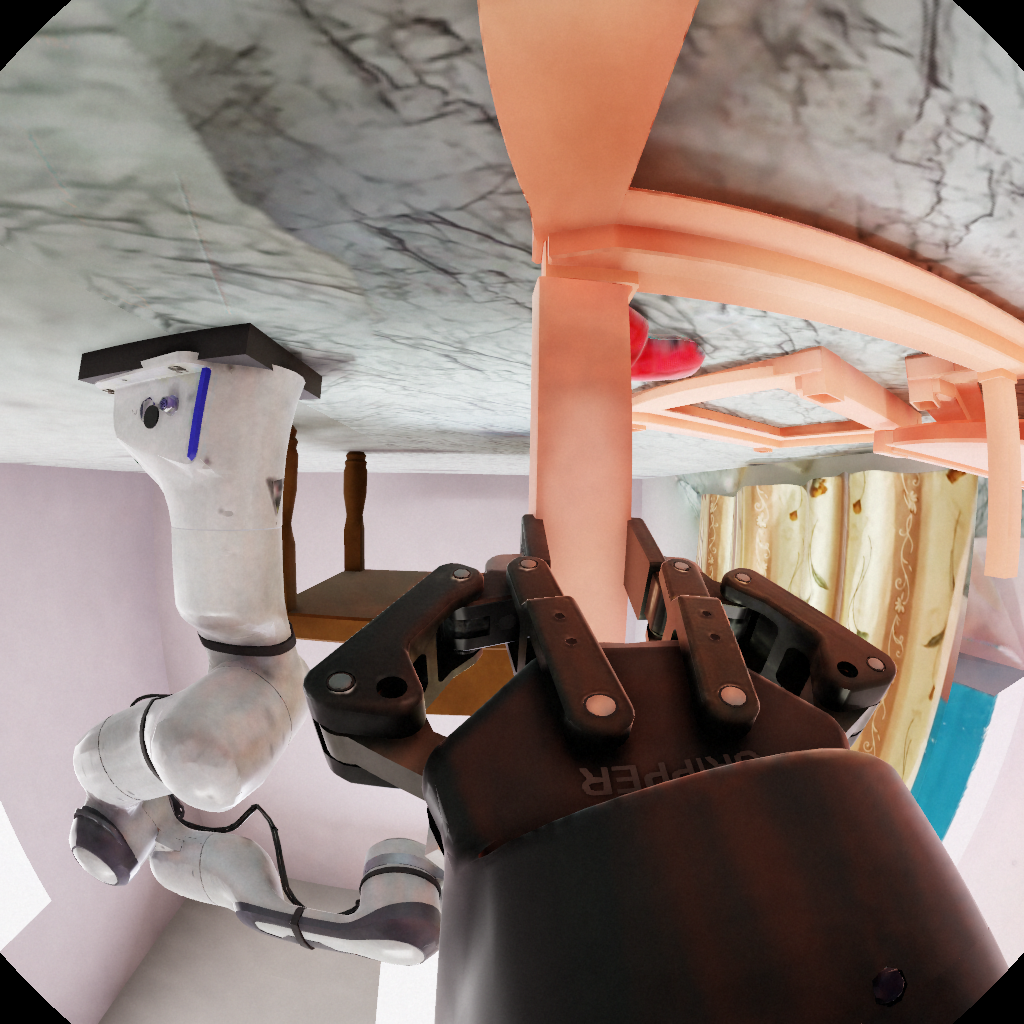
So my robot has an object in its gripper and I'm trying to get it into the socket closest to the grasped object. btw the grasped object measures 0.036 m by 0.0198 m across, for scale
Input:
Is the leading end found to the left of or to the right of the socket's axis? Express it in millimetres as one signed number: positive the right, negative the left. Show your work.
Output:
Leading end at (579, 290), socket at (588, 291)
Gap along the axis ≈ 6.7 mm
Pushed straight in, it lands at (578, 276)
Its miss has a component of 9.8 px to the left
Scale that way ≈ 2.37 px/mm
Offset = 9.8 / 2.37 = 4.1 mm
Final answer: -4.1
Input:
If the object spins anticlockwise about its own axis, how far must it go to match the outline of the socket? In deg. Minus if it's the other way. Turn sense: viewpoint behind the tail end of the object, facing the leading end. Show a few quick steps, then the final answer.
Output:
Across its leading end, its midline runs from (534, 287) to (621, 296)
Matched to the socket, that would run from (534, 288) to (622, 294)
So it's rolled about 5° clockwise
Final answer: +5
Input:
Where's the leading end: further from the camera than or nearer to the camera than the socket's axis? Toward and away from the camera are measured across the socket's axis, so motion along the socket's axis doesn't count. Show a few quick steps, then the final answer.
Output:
Leading end at (579, 290), socket at (588, 291)
Gap along the axis ≈ 6.7 mm
Pushed straight in, it lands at (578, 276)
Its miss has a component of 14.6 px nearer to the camera
Scale that way ≈ 1.03 px/mm
Offset = 14.6 / 1.03 = 14.2 mm
Final answer: nearer
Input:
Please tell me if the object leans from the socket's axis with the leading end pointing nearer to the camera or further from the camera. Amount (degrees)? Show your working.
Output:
If it were straight, the object would be seen about 64° from end-on
It's seen about 63° from end-on
Its tail end leans 64 - 63 = 1° nearer to the camera, so its leading end points further from the camera
Final answer: further, 1°
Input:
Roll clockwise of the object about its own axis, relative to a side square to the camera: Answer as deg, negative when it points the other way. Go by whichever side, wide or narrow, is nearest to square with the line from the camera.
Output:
+13
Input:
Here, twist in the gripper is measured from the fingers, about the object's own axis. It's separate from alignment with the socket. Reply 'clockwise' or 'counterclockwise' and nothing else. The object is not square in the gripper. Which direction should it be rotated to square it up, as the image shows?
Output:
counterclockwise
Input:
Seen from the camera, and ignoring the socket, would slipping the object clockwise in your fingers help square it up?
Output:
No
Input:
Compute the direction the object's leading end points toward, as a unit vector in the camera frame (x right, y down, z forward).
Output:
[0.02, -1.00, -0.01]
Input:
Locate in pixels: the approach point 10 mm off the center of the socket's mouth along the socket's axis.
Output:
(589, 311)
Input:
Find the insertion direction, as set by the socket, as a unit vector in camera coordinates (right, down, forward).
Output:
[0.02, -1.00, -0.02]
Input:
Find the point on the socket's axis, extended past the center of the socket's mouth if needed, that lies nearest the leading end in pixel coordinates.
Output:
(589, 304)
